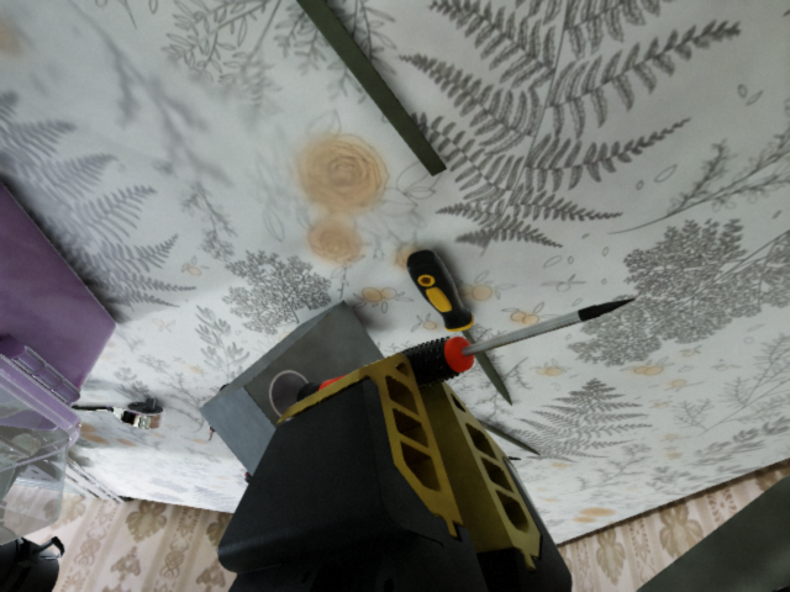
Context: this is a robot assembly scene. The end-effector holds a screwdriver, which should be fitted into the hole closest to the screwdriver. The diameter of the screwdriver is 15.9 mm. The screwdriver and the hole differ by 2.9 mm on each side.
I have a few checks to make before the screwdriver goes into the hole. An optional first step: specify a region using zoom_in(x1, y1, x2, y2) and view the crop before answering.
zoom_in(220, 340, 350, 470)
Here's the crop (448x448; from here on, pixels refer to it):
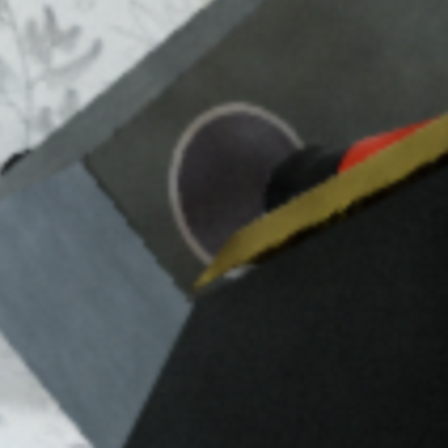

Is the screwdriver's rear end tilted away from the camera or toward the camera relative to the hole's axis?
toward

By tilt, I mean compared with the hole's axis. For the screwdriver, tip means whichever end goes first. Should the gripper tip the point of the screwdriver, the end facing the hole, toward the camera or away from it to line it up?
Toward the camera
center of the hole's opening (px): (247, 190)
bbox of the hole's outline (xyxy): [177, 112, 312, 272]
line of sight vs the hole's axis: 36.9°
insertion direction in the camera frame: [-0.72, 0.38, 0.59]
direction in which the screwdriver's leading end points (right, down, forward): [-0.62, 0.32, 0.71]
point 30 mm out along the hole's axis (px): (387, 130)

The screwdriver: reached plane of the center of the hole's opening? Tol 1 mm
no
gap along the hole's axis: 10 mm
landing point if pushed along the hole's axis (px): (268, 225)
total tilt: 9.5°
